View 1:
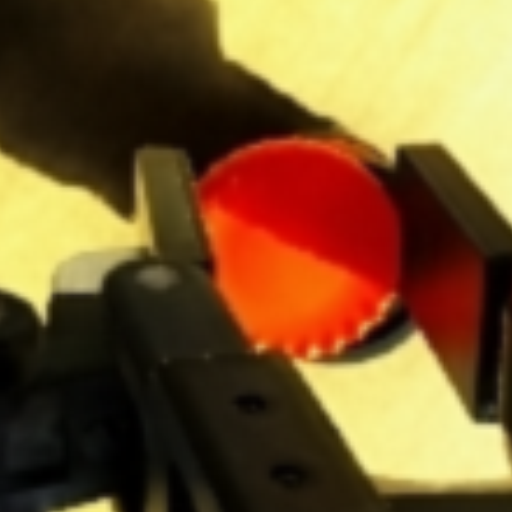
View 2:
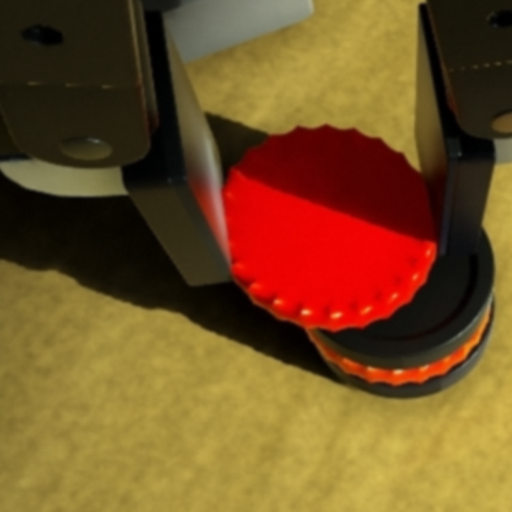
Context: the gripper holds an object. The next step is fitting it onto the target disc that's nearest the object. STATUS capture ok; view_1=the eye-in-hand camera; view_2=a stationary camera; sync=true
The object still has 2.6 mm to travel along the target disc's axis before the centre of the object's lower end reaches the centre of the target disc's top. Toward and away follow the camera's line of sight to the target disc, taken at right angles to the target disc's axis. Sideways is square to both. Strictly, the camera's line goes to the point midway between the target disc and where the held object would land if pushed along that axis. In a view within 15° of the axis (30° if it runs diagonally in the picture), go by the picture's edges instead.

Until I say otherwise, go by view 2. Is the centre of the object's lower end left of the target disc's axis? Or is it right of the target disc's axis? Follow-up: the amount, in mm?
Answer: 9 mm left

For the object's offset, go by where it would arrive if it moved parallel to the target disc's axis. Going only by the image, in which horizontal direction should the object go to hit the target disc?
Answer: Rightward

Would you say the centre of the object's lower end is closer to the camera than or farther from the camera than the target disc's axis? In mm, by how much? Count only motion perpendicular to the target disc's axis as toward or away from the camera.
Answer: 5 mm farther

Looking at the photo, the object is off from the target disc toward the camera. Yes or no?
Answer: No
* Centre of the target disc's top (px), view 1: (339, 264)
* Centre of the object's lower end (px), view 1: (283, 242)
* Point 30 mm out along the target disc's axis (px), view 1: (391, 353)
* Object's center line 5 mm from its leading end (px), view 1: (290, 255)
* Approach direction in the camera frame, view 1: [0.02, -0.17, 0.99]
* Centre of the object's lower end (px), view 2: (332, 235)
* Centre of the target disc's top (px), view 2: (394, 263)
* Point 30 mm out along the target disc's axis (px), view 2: (382, 163)
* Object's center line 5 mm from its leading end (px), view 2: (329, 221)
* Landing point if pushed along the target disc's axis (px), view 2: (333, 243)
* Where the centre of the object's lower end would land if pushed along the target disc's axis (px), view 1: (280, 236)
